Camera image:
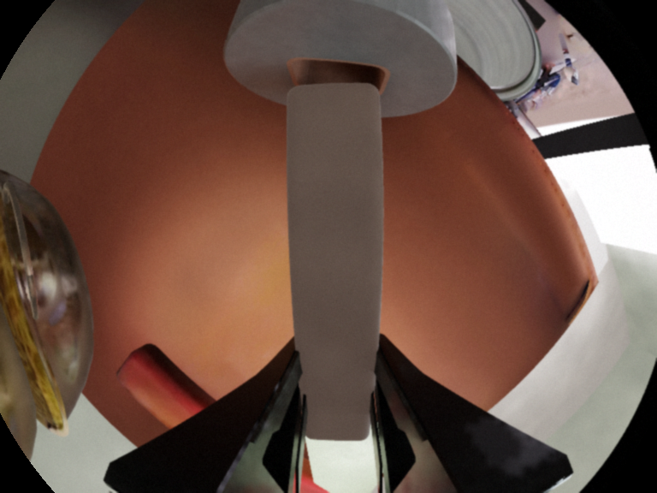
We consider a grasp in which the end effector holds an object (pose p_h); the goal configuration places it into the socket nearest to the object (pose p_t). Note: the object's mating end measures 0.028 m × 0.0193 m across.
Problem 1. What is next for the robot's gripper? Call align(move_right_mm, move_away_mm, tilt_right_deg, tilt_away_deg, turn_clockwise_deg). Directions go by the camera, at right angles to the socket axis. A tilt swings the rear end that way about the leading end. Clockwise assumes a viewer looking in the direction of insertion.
align(0.8, 1.9, -8, -1, 2)
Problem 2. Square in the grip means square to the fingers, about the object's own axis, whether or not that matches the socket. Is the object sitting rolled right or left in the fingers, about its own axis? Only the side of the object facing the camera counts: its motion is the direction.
left
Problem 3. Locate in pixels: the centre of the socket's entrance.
(338, 77)
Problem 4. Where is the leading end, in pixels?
(333, 91)
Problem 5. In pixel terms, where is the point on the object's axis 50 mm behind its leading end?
(336, 244)
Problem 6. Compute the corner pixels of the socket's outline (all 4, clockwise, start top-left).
(289, 59), (387, 68), (377, 96), (298, 87)
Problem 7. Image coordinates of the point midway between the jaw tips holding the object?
(336, 348)
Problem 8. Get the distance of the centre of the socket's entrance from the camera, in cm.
9.2 cm
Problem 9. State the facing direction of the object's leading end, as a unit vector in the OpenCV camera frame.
[-0.02, -0.99, -0.16]
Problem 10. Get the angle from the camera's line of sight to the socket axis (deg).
60.5°
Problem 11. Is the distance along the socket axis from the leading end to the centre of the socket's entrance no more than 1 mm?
no
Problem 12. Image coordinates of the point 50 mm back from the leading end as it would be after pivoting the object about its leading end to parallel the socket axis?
(313, 243)
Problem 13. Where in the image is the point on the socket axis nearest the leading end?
(335, 94)
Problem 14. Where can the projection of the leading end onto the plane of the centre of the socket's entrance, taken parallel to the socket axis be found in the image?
(335, 74)
